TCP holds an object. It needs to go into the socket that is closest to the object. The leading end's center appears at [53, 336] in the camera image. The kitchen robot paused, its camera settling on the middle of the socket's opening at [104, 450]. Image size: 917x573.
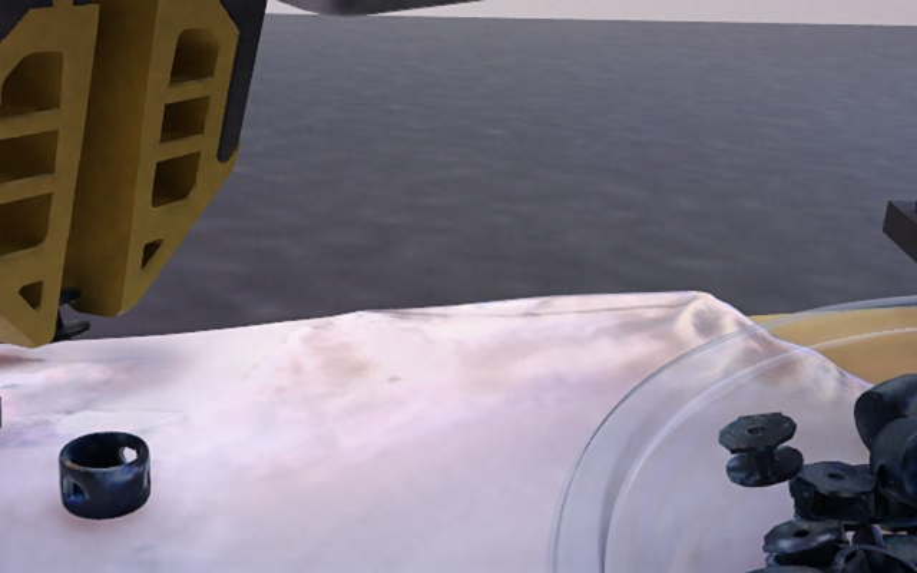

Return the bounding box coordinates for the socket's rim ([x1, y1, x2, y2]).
[66, 433, 141, 468]
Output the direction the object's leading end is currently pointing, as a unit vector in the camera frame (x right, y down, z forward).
[0.16, 0.96, 0.22]
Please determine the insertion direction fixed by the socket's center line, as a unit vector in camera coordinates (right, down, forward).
[-0.07, 0.94, 0.35]
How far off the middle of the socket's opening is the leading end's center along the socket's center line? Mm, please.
22 mm
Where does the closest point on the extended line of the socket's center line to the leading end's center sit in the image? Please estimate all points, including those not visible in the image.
[99, 343]
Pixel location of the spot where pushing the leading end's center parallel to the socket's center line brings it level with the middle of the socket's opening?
[60, 443]
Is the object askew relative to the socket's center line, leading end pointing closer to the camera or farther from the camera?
closer
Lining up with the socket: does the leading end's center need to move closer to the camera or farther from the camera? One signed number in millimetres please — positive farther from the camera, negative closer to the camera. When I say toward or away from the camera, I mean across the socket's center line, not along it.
-4
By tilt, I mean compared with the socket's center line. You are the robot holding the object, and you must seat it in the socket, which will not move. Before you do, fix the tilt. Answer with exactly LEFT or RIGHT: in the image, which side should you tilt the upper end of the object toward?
RIGHT
